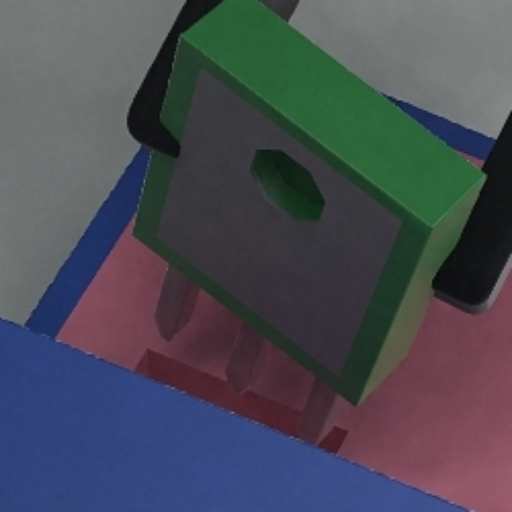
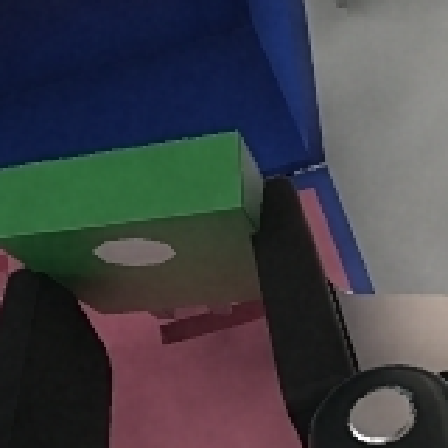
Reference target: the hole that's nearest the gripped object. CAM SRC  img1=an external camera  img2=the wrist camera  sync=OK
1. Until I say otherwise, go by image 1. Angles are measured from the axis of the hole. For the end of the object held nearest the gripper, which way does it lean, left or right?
right
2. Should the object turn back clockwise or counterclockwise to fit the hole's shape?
counterclockwise
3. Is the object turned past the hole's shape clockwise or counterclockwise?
clockwise
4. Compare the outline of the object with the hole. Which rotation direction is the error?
Clockwise
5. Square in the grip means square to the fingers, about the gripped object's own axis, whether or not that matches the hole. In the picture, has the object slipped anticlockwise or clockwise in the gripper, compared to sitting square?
clockwise
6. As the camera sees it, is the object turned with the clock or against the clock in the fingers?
with
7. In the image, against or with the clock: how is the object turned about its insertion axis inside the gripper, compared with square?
with the clock
